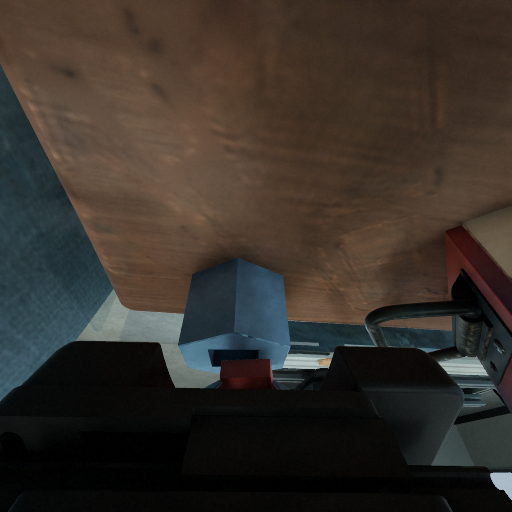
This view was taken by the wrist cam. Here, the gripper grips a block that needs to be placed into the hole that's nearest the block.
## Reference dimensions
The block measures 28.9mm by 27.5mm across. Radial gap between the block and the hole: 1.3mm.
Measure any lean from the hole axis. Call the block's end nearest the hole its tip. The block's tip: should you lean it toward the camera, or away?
toward
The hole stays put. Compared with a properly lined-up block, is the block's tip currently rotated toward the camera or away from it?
The tip is rotated 3° away from the camera.
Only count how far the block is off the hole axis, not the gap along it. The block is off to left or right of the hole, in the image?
Right
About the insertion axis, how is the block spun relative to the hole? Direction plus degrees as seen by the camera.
CCW 9°
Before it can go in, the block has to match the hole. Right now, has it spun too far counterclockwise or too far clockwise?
counterclockwise
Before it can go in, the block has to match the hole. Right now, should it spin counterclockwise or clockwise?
clockwise
